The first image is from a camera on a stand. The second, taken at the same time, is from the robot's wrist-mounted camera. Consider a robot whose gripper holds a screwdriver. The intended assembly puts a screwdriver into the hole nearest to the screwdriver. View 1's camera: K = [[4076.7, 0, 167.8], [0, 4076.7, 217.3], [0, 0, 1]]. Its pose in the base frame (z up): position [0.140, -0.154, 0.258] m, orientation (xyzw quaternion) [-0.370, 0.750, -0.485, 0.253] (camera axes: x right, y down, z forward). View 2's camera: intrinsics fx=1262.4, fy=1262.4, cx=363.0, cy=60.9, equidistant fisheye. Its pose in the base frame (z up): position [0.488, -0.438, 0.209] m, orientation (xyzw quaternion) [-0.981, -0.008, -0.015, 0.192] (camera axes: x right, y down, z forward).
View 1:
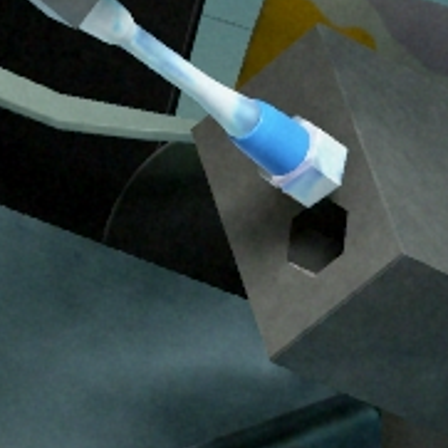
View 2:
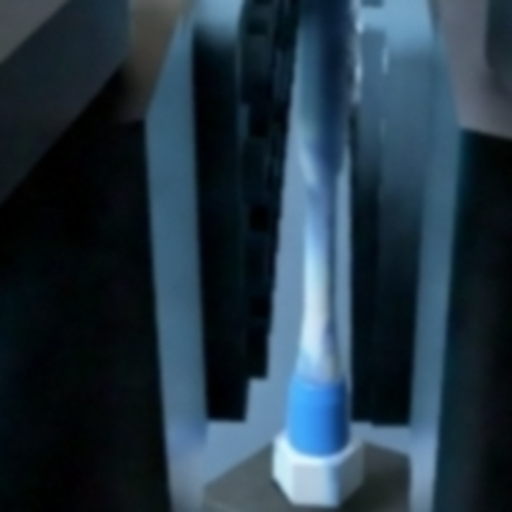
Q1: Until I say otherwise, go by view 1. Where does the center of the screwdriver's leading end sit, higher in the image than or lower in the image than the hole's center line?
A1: Higher

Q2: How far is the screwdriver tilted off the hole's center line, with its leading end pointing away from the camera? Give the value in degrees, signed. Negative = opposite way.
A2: 0

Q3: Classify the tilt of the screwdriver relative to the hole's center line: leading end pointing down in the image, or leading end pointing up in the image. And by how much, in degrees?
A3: Down, 8 degrees

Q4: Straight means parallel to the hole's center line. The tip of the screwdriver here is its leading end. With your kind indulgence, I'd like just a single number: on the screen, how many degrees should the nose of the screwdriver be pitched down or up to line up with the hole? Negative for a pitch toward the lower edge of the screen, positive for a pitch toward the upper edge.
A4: +8°
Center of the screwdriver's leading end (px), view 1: (317, 172)
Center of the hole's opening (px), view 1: (317, 236)
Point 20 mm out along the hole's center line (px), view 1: (204, 184)
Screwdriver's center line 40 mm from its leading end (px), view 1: (107, 20)
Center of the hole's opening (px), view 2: (316, 484)
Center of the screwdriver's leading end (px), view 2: (318, 482)
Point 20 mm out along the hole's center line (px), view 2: (318, 327)
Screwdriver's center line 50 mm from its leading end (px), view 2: (324, 45)
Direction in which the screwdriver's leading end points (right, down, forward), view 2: [-0.03, 0.94, 0.33]
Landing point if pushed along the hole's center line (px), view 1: (340, 183)
